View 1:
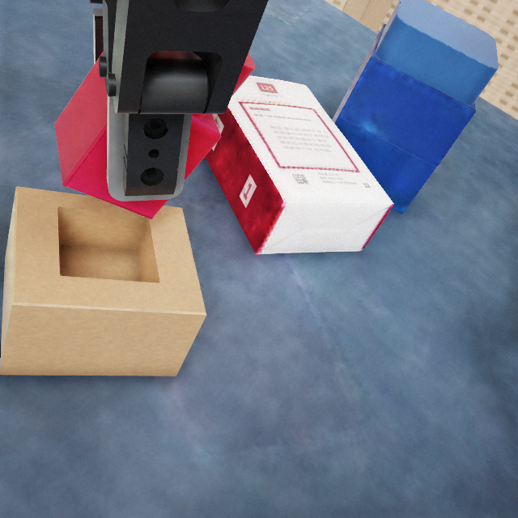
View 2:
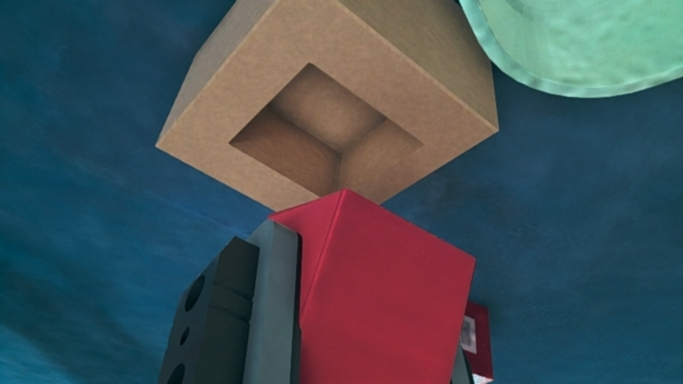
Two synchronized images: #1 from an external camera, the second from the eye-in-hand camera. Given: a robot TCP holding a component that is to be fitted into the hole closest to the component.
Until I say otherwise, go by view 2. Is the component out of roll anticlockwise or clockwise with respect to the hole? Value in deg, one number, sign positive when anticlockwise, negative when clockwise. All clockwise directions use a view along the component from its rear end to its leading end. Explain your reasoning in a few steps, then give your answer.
Across its leading end, its midline runs from [301, 201] to [423, 264]
Matched to the hole, that would run from [303, 201] to [421, 264]
So it's rolled about 3° anticlockwise
=> 3

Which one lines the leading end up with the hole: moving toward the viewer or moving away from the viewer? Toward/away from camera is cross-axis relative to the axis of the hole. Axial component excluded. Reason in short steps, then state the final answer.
View 2: leading end at [366, 234], hole at [323, 143]
View 1: leading end at [103, 171], hole at [108, 244]
Let g be the gap along the axis, d the offset away from view 2's camera, and s the offset to the right in view 2
s ≈ 11.6 mm
In view 2 it looks 16.8 mm out along the axis: 0.72 g + 0.69 d - 0.05 s = 16.8
In view 1 it looks -8.1 mm across the axis (right is positive): 0.63 d - 0.77 s = -8.1
Solving: g = 22.9 mm, d = 1.3 mm
=> toward

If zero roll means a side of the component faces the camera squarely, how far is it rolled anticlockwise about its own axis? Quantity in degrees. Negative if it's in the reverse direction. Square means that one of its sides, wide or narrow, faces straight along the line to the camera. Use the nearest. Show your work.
Across its leading end, its midline runs from [301, 201] to [423, 264]
Square to the camera, that would run from [292, 212] to [441, 257]
So it's rolled about 30° clockwise
=> -30

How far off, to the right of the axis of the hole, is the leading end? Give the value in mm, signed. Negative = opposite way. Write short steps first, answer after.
Leading end at [366, 234], hole at [323, 143]
Gap along the axis ≈ 22.6 mm
Pushed straight in, it lands at [373, 154]
Its miss has a component of 50.4 px to the right
Scale that way ≈ 4.34 px/mm
Offset = 50.4 / 4.34 = 11.6 mm
=> 11.6

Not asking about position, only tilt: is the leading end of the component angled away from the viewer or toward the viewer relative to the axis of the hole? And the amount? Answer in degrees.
17 deg toward

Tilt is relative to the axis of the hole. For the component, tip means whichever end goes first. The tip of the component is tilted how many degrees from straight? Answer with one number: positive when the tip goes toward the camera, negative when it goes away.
+17°

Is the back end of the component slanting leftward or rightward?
It slants leftward.

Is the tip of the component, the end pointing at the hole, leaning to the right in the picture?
Yes

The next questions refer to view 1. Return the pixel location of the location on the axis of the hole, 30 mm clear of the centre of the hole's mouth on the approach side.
[128, 176]

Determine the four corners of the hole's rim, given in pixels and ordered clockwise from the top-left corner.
[57, 206], [148, 217], [160, 283], [59, 275]

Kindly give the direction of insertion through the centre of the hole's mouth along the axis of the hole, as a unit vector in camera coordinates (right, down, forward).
[-0.37, 0.68, 0.63]

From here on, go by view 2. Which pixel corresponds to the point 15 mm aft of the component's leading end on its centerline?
[345, 305]

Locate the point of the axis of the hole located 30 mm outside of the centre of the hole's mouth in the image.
[305, 254]

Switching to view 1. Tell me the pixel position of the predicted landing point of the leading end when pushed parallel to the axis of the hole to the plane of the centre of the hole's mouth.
[89, 221]

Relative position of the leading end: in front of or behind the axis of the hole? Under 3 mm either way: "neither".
behind
